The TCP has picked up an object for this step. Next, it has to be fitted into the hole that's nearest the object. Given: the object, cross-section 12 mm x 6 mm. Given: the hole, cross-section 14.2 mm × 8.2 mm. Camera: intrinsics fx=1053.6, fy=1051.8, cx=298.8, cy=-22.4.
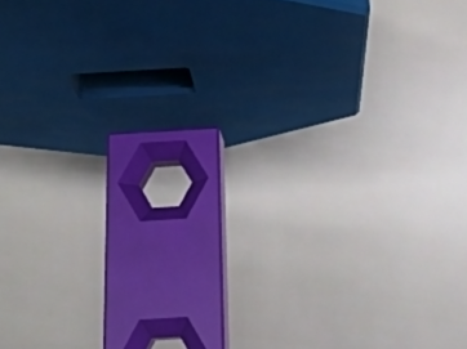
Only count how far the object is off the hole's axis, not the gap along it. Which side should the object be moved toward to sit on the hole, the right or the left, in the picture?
left
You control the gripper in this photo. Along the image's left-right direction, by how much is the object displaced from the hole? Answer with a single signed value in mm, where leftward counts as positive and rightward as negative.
-3.9 mm
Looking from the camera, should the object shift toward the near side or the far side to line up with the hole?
Far side
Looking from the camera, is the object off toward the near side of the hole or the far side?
Near side
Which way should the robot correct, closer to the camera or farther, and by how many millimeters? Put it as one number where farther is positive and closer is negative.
+6.5 mm
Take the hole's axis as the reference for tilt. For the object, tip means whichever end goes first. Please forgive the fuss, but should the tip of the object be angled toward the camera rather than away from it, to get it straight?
No
